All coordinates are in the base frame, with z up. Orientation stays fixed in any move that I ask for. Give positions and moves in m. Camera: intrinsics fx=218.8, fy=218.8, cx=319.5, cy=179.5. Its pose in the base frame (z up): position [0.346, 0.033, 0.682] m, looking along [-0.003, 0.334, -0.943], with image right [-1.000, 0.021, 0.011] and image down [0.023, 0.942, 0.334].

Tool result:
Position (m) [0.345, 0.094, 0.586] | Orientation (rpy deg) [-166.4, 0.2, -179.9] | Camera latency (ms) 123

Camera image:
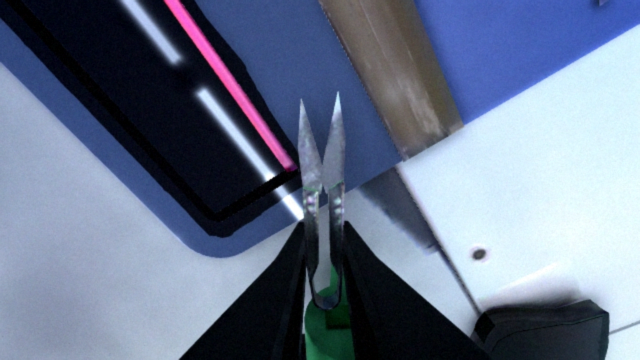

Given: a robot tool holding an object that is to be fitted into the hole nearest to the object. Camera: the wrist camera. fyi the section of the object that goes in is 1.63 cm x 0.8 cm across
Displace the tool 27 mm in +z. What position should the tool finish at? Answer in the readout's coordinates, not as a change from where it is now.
[0.345, 0.094, 0.613]
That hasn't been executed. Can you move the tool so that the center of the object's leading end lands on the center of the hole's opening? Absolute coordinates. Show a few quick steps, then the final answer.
Now at [0.345, 0.094, 0.586]
Move by [-0.010, 0.002, 0.005]
x: 0.345 - 0.010 = 0.335
y: 0.094 + 0.002 = 0.096
z: 0.586 + 0.005 = 0.591
Answer: [0.335, 0.096, 0.591]
